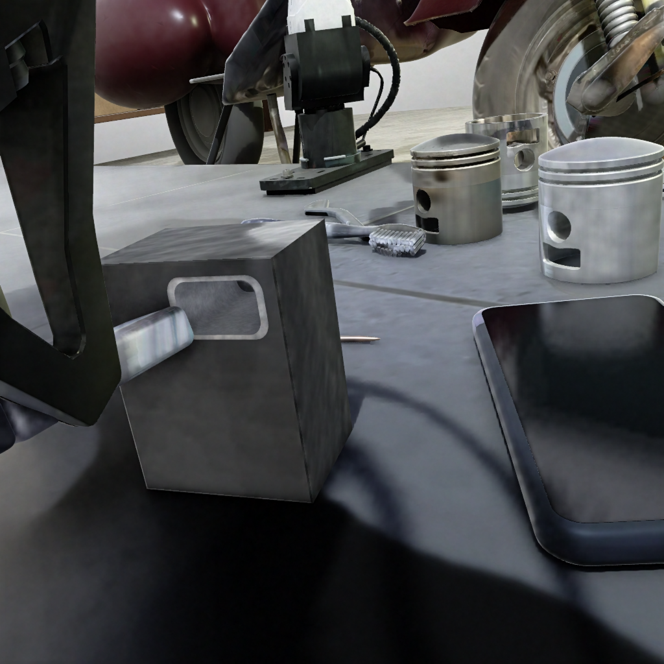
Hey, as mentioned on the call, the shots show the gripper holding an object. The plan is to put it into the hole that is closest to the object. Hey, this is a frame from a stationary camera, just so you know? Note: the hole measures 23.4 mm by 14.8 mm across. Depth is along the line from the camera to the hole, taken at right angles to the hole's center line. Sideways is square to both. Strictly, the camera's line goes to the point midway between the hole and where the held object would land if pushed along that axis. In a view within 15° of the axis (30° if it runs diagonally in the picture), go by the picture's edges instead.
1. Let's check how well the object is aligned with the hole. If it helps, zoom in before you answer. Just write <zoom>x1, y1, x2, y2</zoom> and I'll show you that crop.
<zoom>40, 170, 420, 550</zoom>
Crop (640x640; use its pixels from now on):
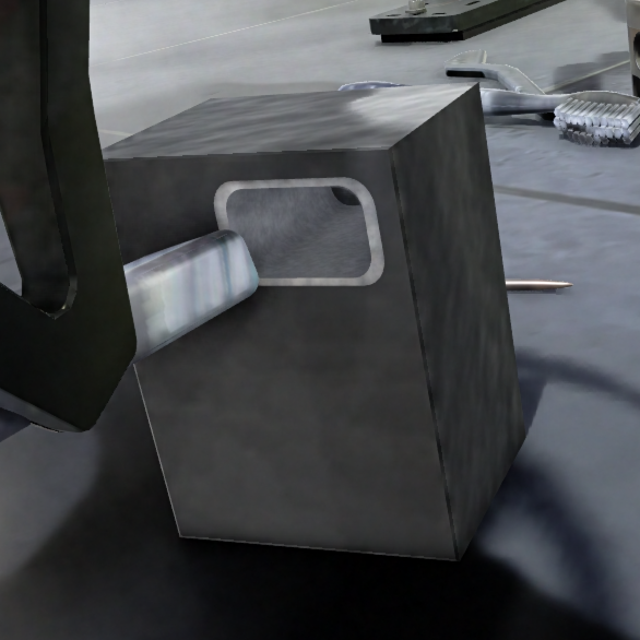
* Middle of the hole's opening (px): (297, 233)
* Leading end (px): (207, 270)
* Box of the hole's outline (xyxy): [221, 185, 375, 278]
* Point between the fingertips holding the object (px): (22, 385)
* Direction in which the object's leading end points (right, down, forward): [0.31, -0.28, 0.91]
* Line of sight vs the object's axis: 36 deg
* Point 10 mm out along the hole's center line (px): (266, 257)
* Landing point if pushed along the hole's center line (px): (219, 262)

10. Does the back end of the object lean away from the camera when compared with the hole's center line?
No

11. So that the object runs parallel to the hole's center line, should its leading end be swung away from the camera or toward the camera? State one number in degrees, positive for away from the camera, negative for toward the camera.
-3

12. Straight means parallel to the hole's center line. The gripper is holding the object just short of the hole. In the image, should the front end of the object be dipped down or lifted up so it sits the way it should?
up

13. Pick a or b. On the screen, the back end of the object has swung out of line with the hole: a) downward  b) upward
b

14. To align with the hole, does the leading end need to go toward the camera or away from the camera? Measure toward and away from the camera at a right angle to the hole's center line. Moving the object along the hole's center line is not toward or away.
Toward

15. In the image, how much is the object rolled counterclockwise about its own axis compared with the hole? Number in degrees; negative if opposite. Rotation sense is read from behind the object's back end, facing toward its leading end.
15

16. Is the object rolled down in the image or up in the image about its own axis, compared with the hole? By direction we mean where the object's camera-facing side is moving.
Up
